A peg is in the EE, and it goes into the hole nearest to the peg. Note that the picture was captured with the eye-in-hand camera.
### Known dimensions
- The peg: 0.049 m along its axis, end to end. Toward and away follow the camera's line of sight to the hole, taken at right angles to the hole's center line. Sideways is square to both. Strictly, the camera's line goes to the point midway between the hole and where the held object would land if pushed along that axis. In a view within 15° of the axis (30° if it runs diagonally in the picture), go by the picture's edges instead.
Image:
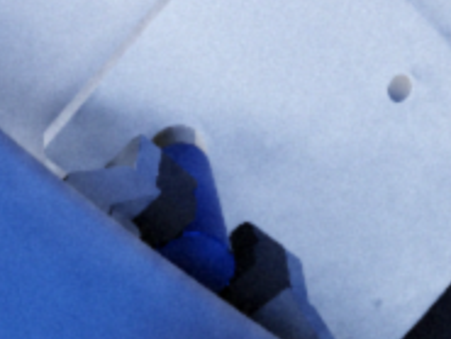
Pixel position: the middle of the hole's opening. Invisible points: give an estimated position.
(177, 153)
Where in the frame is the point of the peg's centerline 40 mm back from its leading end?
(190, 245)
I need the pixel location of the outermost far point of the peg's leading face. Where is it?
(194, 194)
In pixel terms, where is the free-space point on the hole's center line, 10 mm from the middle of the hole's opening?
(184, 165)
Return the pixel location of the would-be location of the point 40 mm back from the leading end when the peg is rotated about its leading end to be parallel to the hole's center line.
(221, 239)
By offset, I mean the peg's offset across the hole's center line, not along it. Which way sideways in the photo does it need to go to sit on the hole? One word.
right
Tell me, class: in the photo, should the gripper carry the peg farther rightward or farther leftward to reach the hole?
It should carry it farther rightward.
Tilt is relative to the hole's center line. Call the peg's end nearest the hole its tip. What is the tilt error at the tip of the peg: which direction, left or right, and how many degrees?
Right, 9°
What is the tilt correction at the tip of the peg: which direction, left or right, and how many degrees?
Left, 9°
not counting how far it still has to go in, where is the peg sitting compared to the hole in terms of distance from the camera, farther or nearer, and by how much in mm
nearer, 4.6 mm
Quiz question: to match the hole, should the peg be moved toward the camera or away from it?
Away from it
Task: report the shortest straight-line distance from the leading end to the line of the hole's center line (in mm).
4.8 mm
